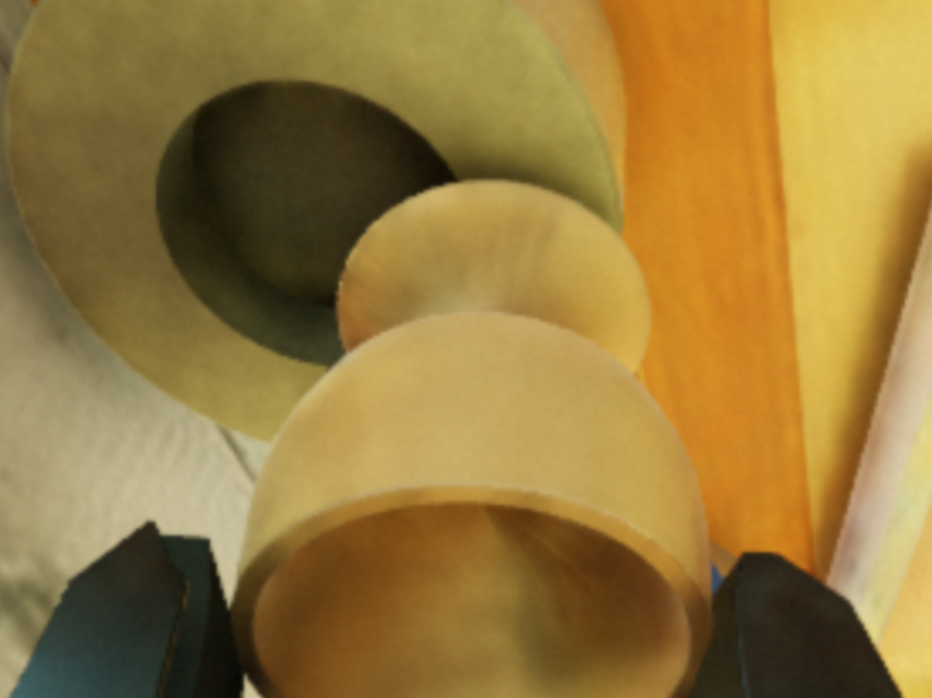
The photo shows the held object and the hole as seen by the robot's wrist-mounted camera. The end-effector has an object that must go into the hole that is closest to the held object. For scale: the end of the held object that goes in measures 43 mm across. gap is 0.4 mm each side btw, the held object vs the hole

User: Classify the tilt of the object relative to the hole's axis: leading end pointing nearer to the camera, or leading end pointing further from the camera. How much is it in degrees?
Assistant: further, 1.6 degrees
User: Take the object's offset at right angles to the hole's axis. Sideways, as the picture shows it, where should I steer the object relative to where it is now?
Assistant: Further left
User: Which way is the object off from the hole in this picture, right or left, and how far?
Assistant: Right, 26.1 mm
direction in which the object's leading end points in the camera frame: [0.00, -0.68, 0.73]
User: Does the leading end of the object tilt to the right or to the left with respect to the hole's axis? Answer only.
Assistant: left
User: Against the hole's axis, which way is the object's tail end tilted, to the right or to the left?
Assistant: right
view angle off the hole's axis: 34.4 degrees
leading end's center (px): (495, 316)
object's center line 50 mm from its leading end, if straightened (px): (443, 595)
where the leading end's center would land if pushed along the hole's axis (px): (497, 304)
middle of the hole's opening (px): (318, 239)
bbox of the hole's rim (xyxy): [156, 80, 477, 367]
